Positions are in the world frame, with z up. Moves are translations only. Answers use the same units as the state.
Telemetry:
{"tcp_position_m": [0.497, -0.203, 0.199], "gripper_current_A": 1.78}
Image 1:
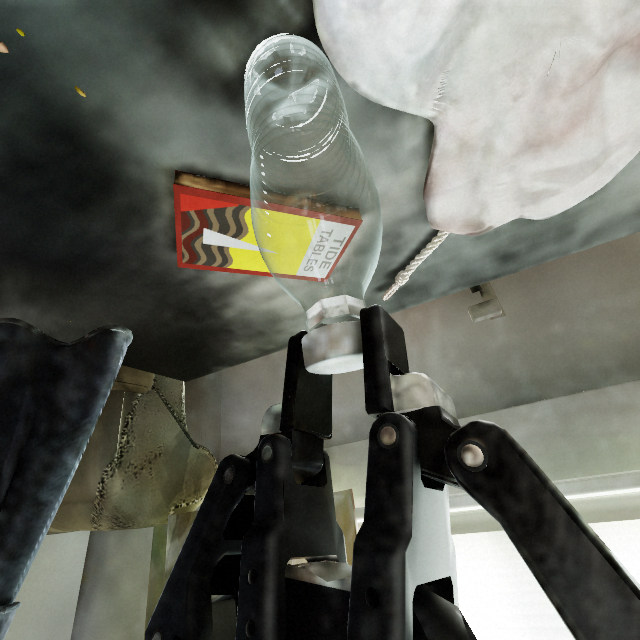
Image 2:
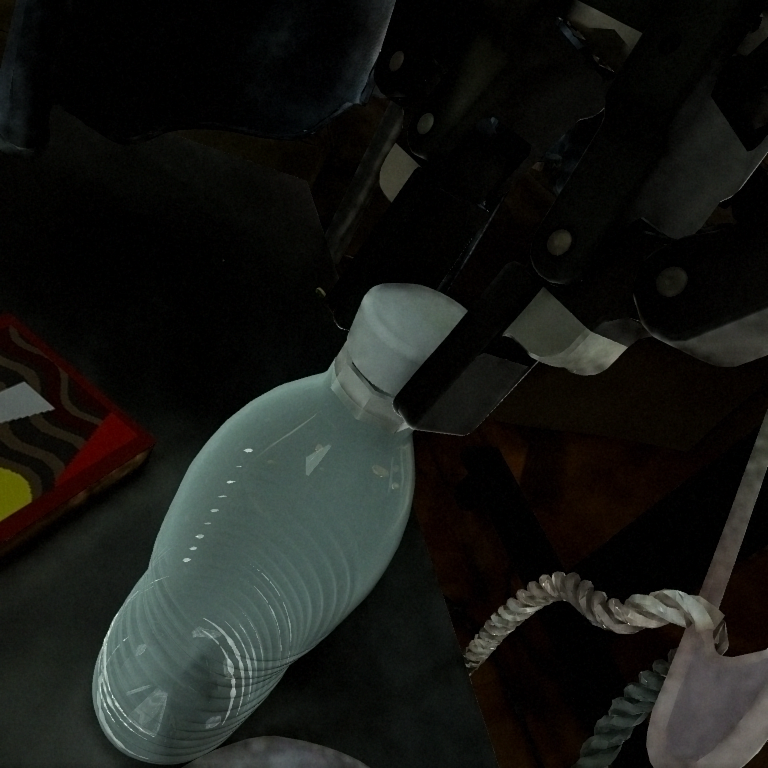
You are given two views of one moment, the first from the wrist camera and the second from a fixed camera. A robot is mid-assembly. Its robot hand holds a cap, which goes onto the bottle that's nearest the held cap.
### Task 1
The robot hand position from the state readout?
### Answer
[0.497, -0.203, 0.199]
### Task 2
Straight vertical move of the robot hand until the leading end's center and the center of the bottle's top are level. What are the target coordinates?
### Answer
[0.497, -0.203, 0.196]
